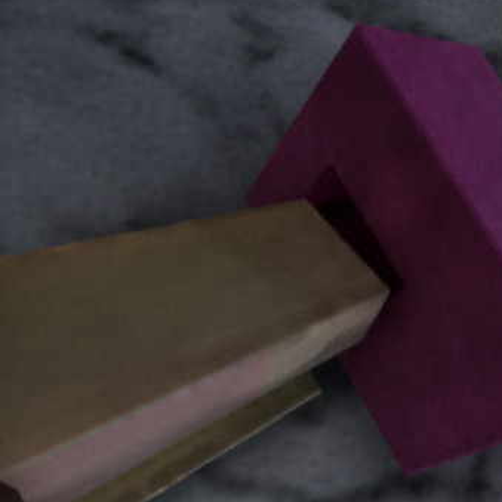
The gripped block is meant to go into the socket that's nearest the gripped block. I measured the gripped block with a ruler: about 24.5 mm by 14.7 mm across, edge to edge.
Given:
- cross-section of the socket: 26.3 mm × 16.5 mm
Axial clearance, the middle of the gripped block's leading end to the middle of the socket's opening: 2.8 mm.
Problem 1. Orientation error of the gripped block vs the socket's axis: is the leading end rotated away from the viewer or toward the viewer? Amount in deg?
0 degrees
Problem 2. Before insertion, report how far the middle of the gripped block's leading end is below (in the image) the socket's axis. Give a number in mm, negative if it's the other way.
4
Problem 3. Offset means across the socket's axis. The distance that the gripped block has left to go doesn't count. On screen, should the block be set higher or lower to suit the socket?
higher
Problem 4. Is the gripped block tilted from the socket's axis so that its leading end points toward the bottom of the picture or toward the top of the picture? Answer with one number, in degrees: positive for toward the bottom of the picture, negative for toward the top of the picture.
-1
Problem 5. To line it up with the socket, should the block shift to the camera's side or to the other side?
the camera's side
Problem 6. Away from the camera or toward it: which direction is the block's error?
Away from the camera.
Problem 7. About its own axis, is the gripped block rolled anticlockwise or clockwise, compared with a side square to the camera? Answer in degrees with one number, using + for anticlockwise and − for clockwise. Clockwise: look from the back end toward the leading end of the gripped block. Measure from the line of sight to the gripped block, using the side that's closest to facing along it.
31
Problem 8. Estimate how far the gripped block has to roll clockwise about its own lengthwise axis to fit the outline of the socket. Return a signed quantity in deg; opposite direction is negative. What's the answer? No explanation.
16
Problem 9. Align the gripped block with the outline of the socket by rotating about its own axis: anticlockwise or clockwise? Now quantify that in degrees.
16 degrees clockwise
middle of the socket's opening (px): (345, 246)
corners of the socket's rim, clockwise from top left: (330, 162), (406, 286), (358, 323), (292, 211)
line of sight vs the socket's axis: 51 degrees
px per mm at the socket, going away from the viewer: 3.5
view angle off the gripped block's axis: 53 degrees
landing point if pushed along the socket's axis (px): (346, 265)
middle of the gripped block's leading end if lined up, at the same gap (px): (333, 249)
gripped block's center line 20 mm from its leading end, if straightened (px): (229, 306)
